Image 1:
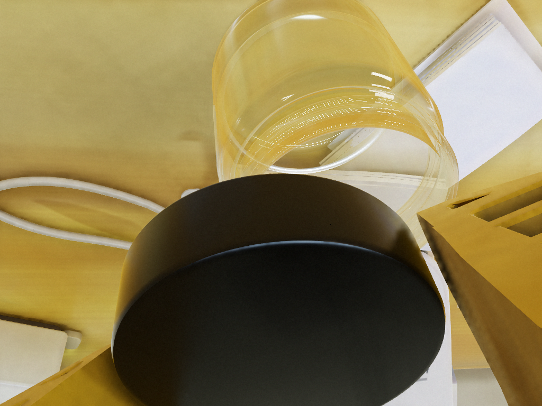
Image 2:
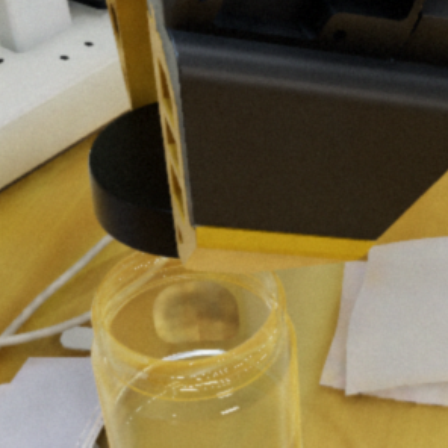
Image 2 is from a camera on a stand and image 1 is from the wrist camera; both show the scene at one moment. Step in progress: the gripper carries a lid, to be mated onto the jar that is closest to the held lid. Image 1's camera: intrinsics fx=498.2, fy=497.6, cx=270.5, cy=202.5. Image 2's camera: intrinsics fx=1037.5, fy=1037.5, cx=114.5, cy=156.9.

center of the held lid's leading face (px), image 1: [273, 287]
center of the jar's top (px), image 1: [347, 213]
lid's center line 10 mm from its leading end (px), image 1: [280, 338]
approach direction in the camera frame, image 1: [-0.12, -0.68, 0.72]
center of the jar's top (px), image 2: [186, 297]
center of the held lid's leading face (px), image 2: [198, 196]
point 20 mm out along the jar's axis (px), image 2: [177, 230]
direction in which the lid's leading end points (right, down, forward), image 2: [0.09, 0.83, 0.56]
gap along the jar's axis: 16.8 mm
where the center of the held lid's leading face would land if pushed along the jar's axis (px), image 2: [204, 251]
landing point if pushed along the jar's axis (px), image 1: [262, 217]
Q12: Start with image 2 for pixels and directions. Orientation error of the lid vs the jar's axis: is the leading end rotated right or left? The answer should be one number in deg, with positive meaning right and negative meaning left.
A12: -3
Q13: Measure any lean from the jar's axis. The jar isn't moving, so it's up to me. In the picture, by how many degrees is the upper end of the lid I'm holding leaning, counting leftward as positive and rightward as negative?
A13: -3°
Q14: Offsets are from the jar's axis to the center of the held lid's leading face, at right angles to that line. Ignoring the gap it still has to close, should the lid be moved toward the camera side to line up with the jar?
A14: Yes
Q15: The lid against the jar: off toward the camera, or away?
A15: away
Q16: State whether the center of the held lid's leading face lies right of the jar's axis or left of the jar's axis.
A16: right
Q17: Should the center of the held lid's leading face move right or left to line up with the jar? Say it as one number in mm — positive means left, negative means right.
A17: 5.6
